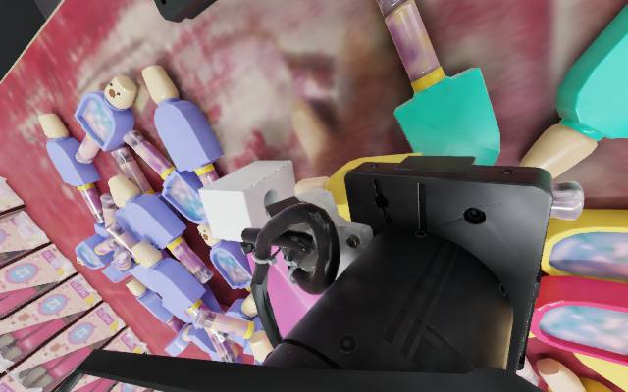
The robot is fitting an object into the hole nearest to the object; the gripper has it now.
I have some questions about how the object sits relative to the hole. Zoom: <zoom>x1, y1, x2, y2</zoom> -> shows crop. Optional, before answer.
<zoom>220, 110, 370, 260</zoom>
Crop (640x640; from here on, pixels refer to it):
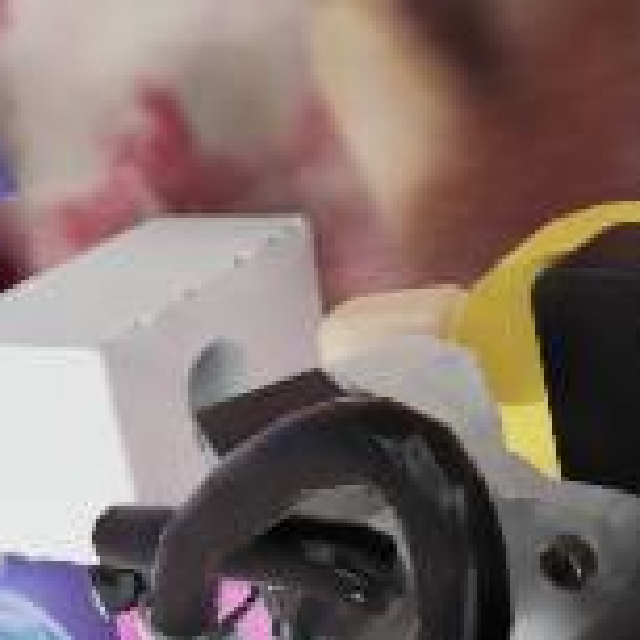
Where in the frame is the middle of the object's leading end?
(340, 346)
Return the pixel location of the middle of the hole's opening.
(222, 401)
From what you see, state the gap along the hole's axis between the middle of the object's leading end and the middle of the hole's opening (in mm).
20.3
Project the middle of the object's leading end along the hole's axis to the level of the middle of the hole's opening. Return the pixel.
(263, 343)
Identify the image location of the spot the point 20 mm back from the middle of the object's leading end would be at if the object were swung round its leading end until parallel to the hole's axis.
(421, 350)
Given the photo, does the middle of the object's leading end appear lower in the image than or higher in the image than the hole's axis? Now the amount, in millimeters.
13.9 mm higher
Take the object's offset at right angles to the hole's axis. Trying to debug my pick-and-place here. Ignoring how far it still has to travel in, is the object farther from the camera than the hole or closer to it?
Farther
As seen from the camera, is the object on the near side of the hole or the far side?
far
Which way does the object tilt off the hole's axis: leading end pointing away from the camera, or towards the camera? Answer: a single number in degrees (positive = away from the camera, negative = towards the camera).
12
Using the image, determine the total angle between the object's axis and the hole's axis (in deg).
12
